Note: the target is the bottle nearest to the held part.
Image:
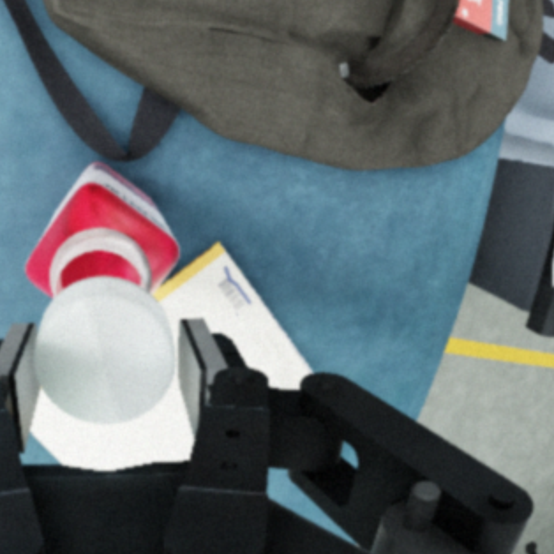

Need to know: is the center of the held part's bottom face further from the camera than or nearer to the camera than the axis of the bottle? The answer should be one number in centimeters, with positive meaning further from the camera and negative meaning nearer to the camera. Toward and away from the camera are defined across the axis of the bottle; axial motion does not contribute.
0.46
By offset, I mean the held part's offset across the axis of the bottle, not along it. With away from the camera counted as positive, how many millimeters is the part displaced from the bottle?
4.6 mm
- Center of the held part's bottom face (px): (105, 339)
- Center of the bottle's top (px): (100, 294)
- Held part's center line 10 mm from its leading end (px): (105, 352)
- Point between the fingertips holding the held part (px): (108, 358)
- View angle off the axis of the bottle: 18°
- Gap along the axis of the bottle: 3.14 cm
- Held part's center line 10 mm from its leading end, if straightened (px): (105, 353)
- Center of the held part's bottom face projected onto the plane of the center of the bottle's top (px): (105, 305)
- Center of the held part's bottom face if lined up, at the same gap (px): (99, 325)
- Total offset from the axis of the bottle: 0.50 cm
